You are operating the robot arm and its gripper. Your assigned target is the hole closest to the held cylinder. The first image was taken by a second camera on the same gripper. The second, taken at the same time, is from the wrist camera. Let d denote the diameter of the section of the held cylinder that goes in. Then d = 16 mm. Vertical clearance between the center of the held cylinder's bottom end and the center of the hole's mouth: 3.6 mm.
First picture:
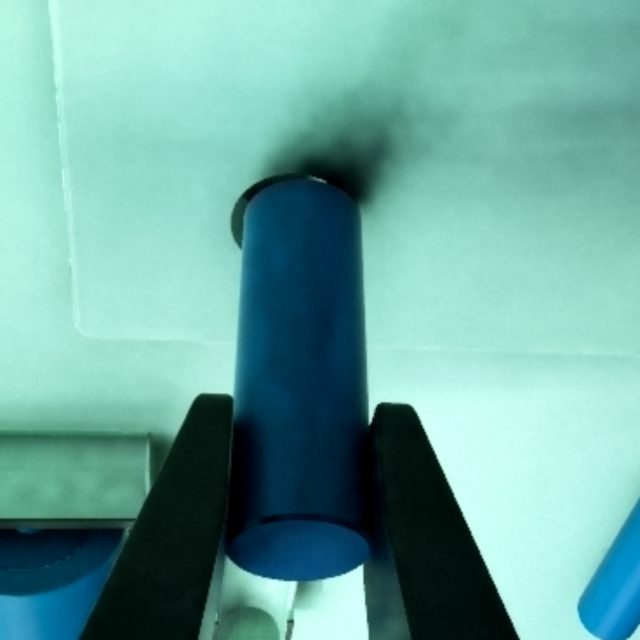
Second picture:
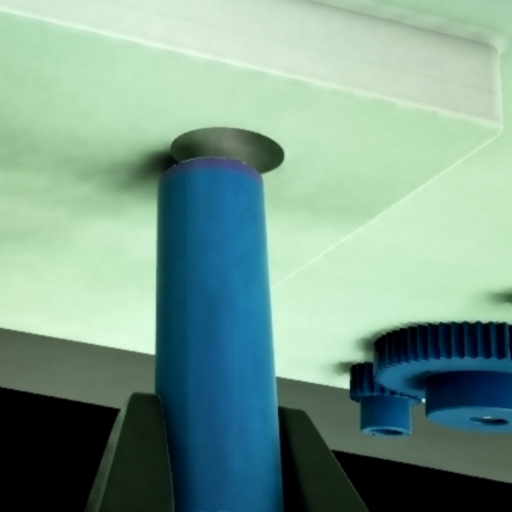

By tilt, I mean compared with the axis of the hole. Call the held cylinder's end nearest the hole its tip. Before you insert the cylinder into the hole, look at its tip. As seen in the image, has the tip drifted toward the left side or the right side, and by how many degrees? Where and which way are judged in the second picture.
The left side, 5 degrees
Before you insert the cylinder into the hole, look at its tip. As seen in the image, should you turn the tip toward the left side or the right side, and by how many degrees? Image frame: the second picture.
The right side, 5 degrees
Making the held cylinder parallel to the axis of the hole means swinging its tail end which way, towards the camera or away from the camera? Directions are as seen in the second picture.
Away
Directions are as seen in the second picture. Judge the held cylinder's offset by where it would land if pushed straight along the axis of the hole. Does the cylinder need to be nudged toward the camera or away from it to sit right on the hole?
Toward it
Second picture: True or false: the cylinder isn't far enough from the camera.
False
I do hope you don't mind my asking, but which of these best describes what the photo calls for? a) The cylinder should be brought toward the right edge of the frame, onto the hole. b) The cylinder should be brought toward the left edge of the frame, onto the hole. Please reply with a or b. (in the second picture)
a
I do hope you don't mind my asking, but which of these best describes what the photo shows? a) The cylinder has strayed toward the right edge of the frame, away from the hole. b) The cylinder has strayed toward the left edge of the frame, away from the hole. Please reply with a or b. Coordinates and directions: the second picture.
b
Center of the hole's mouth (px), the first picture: (291, 223)
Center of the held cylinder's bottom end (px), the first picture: (303, 219)
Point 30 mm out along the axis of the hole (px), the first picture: (304, 376)
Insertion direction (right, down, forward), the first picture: [-0.11, -0.70, 0.71]
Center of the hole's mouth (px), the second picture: (226, 154)
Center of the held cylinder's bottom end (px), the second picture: (210, 183)
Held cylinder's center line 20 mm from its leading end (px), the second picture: (213, 306)
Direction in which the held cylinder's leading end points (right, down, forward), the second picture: [0.04, -0.85, 0.53]
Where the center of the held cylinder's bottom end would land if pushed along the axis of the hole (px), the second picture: (212, 161)
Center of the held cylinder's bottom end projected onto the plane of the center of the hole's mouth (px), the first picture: (301, 204)
